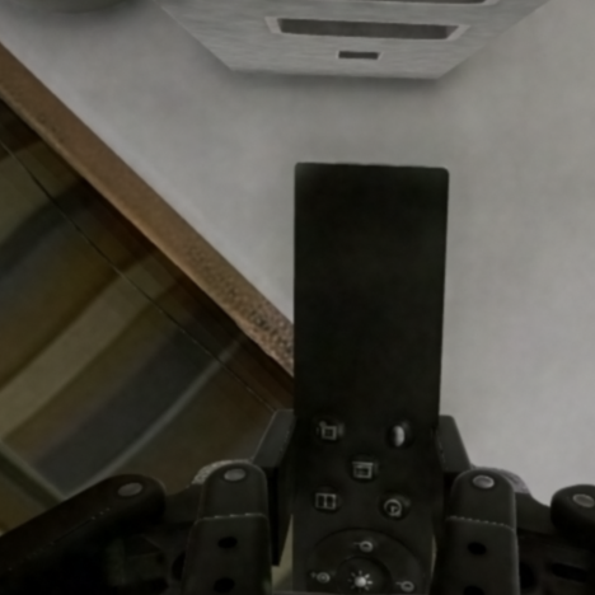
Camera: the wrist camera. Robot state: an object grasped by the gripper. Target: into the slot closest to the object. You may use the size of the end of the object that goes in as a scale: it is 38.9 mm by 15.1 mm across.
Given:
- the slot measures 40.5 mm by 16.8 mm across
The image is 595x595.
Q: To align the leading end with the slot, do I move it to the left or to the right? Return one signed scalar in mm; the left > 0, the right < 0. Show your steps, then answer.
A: Leading end at (374, 163), slot at (366, 30)
Gap along the axis ≈ 31.3 mm
Pushed straight in, it lands at (376, 39)
Its miss has a component of 9.3 px to the right
Scale that way ≈ 4.1 px/mm
Offset = 9.3 / 4.1 = 2.3 mm
Answer: 2.3
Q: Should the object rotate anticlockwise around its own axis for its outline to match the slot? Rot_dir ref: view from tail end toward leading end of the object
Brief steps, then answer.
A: Across its leading end, its midline runs from (301, 160) to (449, 166)
Matched to the slot, that would run from (298, 161) to (447, 165)
So it's rolled about 11° anticlockwise
Answer: No
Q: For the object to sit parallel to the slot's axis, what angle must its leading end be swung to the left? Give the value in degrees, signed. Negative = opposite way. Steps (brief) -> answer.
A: Leading end at (374, 163)
50 mm back along its center line: (369, 347)
If it were straight, that would be at (371, 350)
The difference has a component of 2.4 px to the left
At about 3.7 px/mm, that's 2.4 / 3.7 = 0.6 mm
Its tail end leans asin(0.6 / 50) = 1° that way, so its leading end points to the right
Answer: 1
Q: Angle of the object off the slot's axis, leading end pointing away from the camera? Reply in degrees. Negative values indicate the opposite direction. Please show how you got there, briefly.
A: If it were straight, the object would be seen about 91° from end-on
It's seen about 93° from end-on
Its tail end leans 93 - 91 = 2° further from the camera, so its leading end points nearer to the camera
Answer: -2
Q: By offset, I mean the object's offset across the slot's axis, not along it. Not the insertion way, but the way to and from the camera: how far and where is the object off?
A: 10.7 mm too far from the camera
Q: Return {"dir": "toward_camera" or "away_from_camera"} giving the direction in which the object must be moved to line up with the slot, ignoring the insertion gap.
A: {"dir": "toward_camera"}
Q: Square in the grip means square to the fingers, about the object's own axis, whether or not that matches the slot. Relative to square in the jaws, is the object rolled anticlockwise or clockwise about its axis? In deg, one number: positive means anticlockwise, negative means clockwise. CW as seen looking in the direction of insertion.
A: 6
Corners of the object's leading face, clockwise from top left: (293, 162), (307, 159), (448, 164), (449, 167)
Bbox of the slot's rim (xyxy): [275, 17, 459, 40]
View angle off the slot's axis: 78°
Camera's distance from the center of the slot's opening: 14.0 cm
